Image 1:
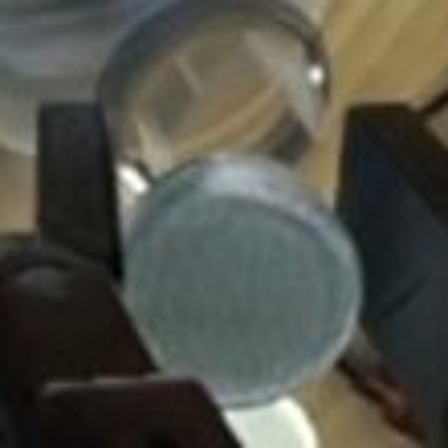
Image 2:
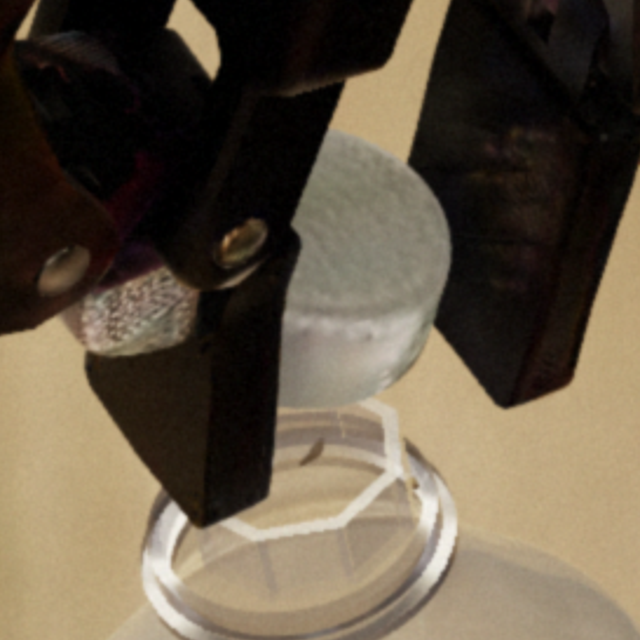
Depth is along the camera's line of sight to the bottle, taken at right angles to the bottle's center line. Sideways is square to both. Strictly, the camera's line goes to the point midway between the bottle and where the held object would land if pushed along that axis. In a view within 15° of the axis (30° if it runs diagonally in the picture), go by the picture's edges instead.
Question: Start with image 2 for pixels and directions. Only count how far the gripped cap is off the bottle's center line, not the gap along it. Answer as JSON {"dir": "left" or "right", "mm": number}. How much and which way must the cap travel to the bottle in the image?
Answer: {"dir": "left", "mm": 3.3}

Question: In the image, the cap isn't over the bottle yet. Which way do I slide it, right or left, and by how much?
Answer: Left, 3.3 mm

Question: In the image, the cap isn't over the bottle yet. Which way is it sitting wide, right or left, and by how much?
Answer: Right, 3.3 mm

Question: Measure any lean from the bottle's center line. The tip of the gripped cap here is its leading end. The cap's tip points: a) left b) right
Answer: a

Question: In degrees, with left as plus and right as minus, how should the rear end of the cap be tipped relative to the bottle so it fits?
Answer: +16°

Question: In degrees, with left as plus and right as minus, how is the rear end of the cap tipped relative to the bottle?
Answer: -16°

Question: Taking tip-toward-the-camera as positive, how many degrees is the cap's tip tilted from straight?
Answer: -9 degrees

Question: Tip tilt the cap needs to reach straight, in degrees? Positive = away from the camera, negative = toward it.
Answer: -9°

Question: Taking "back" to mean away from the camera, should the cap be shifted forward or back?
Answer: forward

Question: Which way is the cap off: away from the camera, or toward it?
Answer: away

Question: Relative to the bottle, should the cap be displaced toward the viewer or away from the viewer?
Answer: Toward the viewer
